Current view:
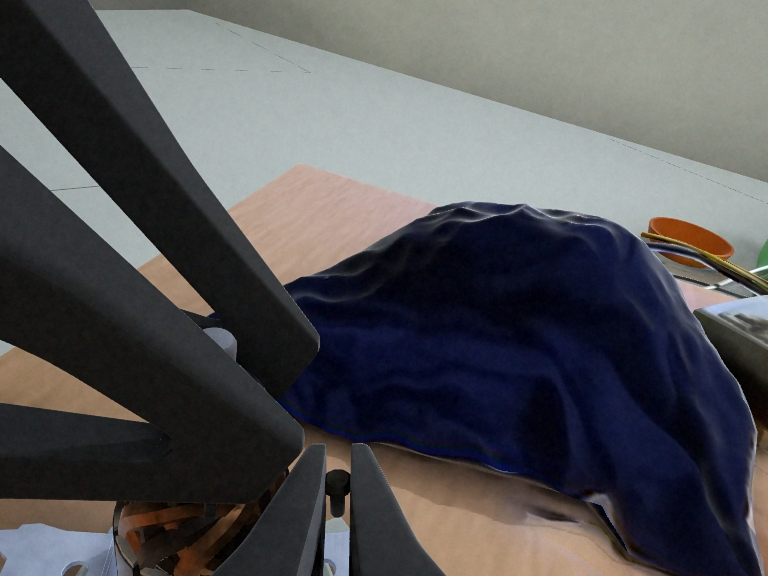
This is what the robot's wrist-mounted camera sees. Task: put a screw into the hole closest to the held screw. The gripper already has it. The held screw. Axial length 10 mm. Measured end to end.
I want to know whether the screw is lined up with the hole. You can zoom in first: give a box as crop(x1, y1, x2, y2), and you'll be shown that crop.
crop(250, 396, 430, 576)
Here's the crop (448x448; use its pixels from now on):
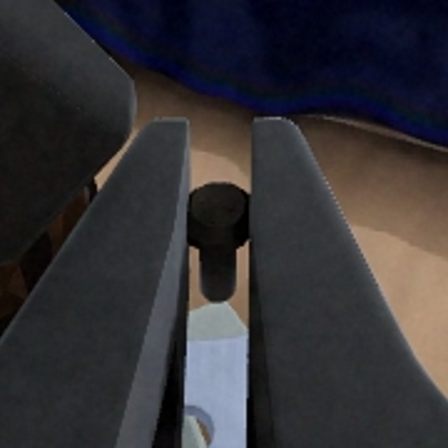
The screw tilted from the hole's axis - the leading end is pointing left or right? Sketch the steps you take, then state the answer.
Leading end at [218, 290]
10 mm back along its center line: [218, 203]
If it were straight, that would be at [238, 204]
The difference has a component of 19.7 px left
At about 13.9 px/mm, that's 19.7 / 13.9 = 1.4 mm
Its back end leans asin(1.4 / 10) = 8° that way, so its leading end points right
So: right
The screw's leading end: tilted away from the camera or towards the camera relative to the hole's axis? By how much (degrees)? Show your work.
Leading end at [218, 290]
10 mm back along its center line: [218, 203]
If it were straight, that would be at [238, 204]
The difference has a component of 3.0 px towards the camera
At about 11.39 px/mm, that's 3.0 / 11.39 = 0.3 mm
Its back end leans asin(0.3 / 10) = 2° that way, so its leading end points away from the camera
So: away, 2°
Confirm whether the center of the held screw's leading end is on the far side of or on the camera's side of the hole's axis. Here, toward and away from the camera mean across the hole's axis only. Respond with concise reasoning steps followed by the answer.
Leading end at [218, 290], hole at [186, 429]
Gap along the axis ≈ 14.5 mm
Pushed straight in, it lands at [192, 402]
Its miss has a component of 28.4 px away from the camera
Scale that way ≈ 11.83 px/mm
Offset = 28.4 / 11.83 = 2.4 mm
So: far side
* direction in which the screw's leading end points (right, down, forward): [-0.04, 0.84, 0.54]
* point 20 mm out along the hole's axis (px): [223, 271]
